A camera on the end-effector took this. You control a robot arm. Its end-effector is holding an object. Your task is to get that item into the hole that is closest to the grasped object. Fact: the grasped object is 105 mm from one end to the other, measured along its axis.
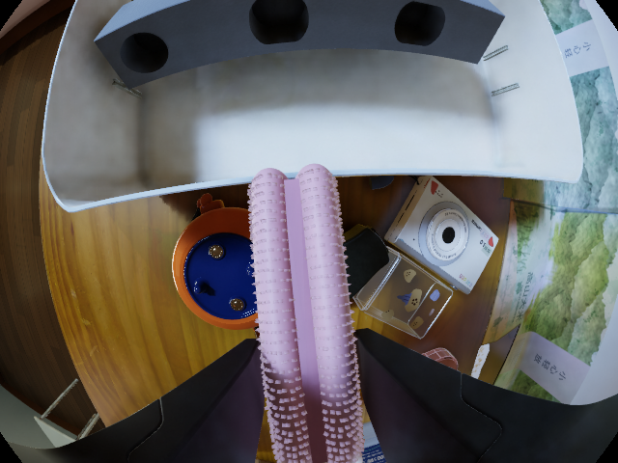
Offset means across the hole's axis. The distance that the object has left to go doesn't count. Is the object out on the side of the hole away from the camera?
Yes
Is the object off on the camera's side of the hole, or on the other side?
the other side
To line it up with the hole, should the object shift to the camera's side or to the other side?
the camera's side
